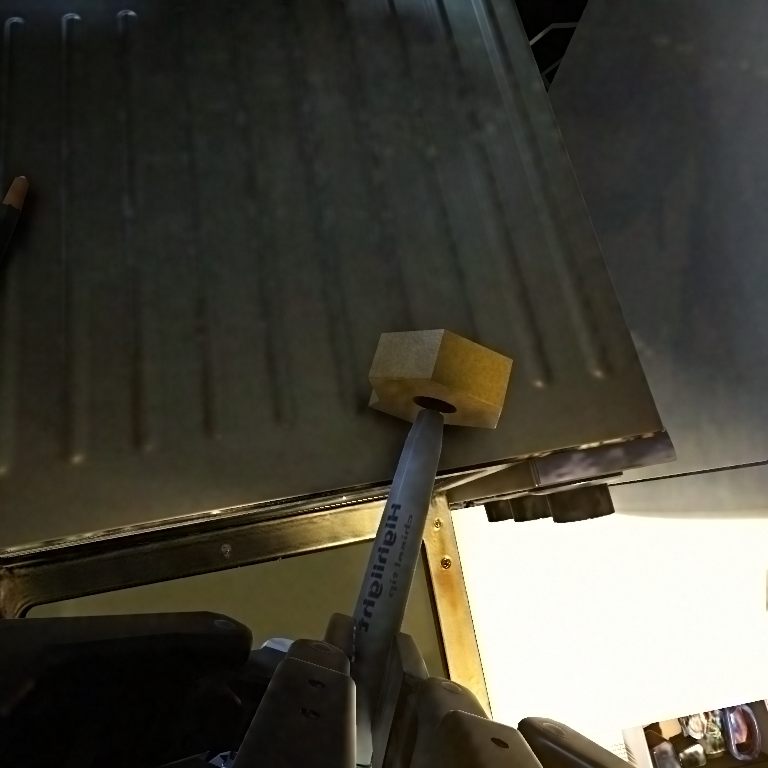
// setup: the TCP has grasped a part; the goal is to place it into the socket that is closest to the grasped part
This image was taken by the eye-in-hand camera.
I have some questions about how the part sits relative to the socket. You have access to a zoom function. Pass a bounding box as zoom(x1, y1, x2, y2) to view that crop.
zoom(360, 360, 520, 520)
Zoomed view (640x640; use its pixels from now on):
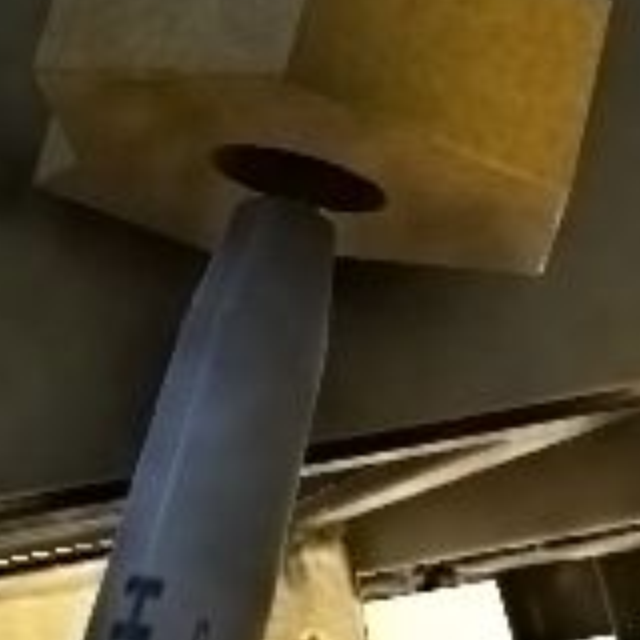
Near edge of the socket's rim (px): (304, 154)
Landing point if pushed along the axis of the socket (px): (294, 186)
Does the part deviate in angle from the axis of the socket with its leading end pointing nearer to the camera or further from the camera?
Further
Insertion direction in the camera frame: [0.28, -0.92, 0.28]
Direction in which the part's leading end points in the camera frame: [0.28, -0.83, 0.48]
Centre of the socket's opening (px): (297, 179)
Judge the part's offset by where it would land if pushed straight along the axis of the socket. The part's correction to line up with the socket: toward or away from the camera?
Toward
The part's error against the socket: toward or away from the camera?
Away
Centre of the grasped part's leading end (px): (285, 220)
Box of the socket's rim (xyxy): [208, 144, 386, 212]
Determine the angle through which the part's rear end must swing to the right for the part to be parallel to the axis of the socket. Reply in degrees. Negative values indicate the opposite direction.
0
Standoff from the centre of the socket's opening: 3.2 mm
